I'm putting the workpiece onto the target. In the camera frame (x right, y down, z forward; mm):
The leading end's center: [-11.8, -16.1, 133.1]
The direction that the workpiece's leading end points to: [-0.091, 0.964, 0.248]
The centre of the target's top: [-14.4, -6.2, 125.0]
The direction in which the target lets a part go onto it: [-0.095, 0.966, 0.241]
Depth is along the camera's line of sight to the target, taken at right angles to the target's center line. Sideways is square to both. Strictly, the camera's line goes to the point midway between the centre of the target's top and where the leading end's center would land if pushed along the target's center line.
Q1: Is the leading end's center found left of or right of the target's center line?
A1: right
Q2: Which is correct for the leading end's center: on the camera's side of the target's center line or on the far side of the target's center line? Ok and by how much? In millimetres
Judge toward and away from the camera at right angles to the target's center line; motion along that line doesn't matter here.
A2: 10.1 mm to the far side
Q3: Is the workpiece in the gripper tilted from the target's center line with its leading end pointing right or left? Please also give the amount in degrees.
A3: 0°
